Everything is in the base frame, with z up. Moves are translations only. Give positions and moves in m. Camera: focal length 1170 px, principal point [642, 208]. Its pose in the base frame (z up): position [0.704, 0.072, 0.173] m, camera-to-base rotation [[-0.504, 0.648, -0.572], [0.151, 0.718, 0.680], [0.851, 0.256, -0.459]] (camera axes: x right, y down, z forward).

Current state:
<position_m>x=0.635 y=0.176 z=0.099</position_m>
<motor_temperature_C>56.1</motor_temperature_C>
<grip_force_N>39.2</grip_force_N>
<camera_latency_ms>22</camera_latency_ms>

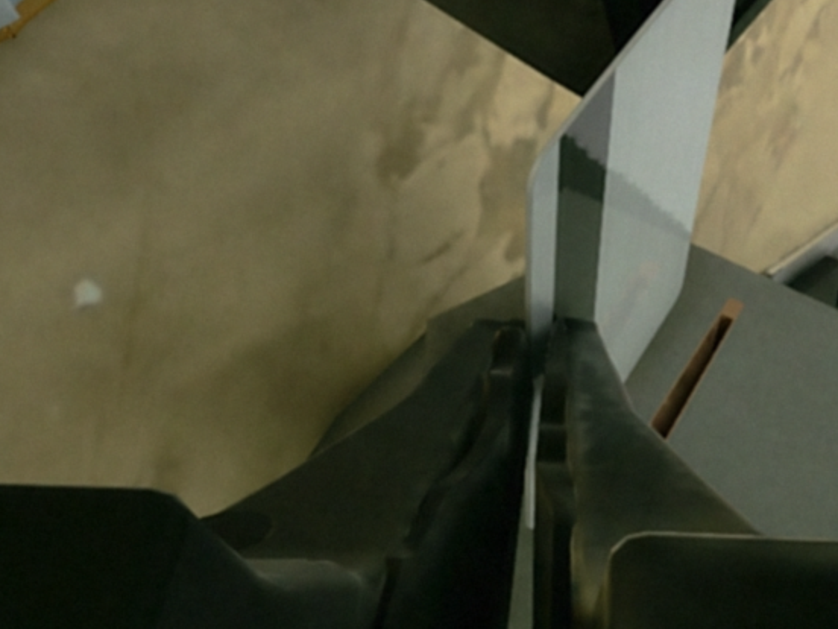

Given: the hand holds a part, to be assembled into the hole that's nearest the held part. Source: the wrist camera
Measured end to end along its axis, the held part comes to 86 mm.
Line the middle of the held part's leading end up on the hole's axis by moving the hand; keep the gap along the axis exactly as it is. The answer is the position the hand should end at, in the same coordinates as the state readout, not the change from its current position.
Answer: x=0.633 y=0.178 z=0.107
